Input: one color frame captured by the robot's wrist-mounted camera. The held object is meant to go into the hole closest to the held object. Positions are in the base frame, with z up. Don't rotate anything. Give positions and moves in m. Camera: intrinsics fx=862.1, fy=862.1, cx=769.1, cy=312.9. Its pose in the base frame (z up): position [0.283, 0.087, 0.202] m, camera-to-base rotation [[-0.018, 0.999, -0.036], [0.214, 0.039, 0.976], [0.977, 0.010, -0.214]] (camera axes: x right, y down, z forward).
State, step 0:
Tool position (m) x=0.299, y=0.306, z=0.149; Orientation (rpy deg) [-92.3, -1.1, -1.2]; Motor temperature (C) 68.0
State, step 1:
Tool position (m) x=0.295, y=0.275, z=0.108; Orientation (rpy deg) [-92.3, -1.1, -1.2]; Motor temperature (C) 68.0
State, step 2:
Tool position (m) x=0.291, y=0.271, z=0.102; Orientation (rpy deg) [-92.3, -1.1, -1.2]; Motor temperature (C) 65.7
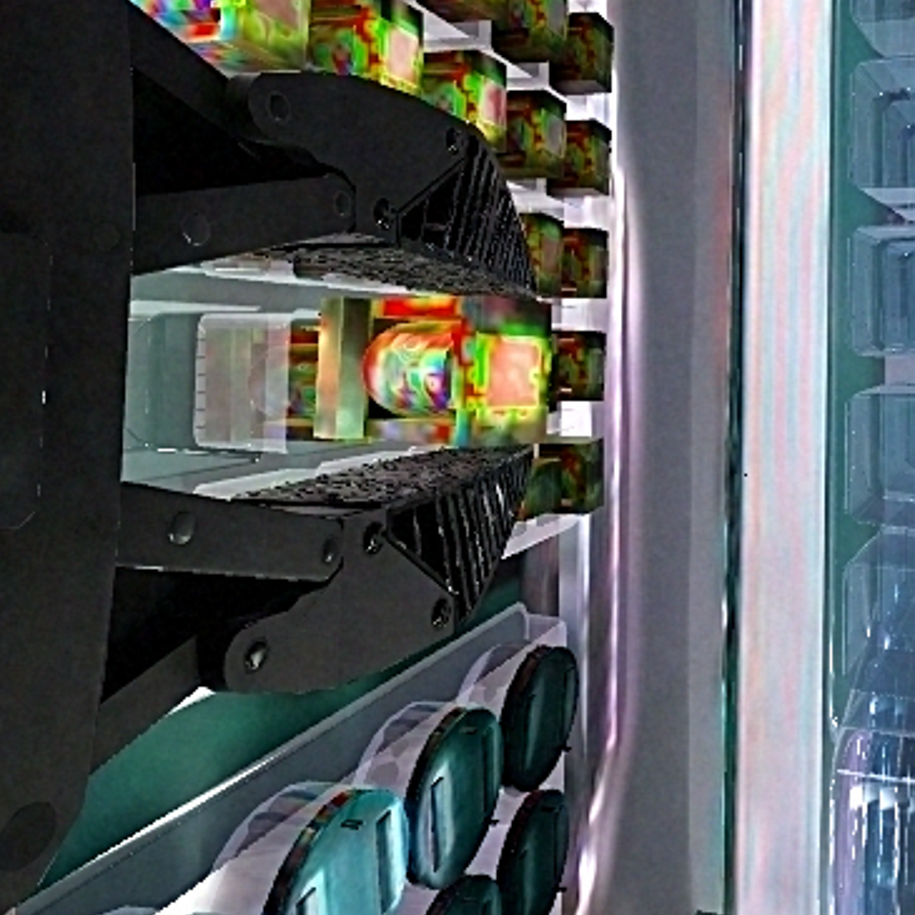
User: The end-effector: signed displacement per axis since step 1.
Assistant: x=-0.004, y=-0.004, z=-0.006
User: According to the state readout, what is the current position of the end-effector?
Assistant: x=0.291, y=0.271, z=0.102
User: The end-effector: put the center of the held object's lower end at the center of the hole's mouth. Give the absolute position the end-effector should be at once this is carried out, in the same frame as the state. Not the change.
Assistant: x=0.296, y=0.255, z=0.066
